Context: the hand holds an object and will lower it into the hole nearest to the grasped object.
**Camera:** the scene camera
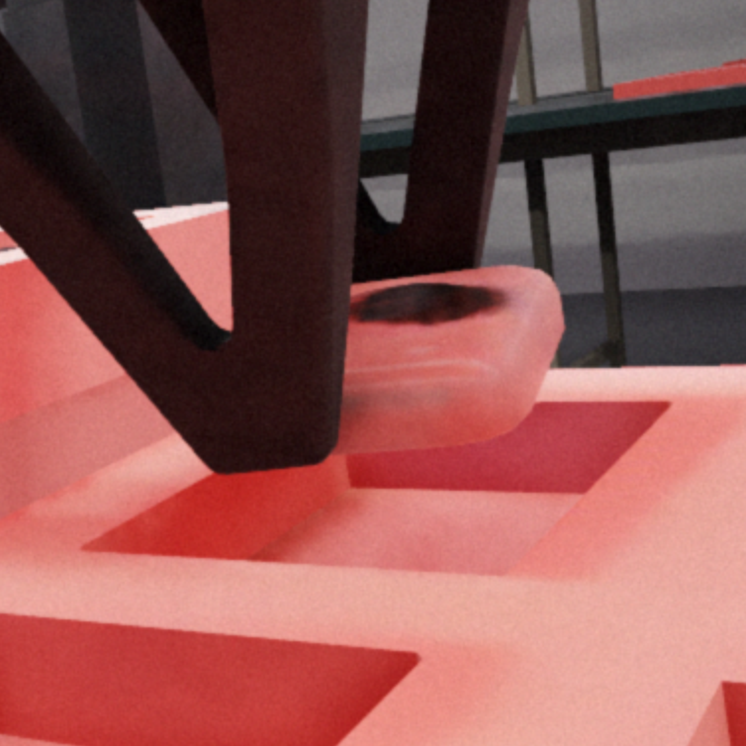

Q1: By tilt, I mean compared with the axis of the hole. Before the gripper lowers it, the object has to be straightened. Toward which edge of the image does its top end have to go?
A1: Right
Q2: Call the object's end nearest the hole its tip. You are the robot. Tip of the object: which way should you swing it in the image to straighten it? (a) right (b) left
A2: b
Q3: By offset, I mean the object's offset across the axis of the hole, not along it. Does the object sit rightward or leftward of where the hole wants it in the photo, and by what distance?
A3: Rightward, 1.2 mm
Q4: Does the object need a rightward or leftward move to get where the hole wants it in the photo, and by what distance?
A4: Leftward, 1.2 mm
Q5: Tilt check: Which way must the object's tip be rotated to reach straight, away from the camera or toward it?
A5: The tip must be rotated 5.1° toward the camera.
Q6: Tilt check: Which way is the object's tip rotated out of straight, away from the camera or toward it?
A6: The tip is rotated 5.1° away from the camera.
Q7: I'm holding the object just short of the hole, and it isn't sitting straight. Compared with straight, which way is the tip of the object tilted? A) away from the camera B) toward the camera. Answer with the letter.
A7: A
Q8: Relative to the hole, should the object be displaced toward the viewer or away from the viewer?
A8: Toward the viewer
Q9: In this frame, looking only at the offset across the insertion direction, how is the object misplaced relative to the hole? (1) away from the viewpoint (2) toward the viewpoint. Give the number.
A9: 1
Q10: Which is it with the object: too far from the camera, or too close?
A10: Too far from the camera, 2.8 mm.
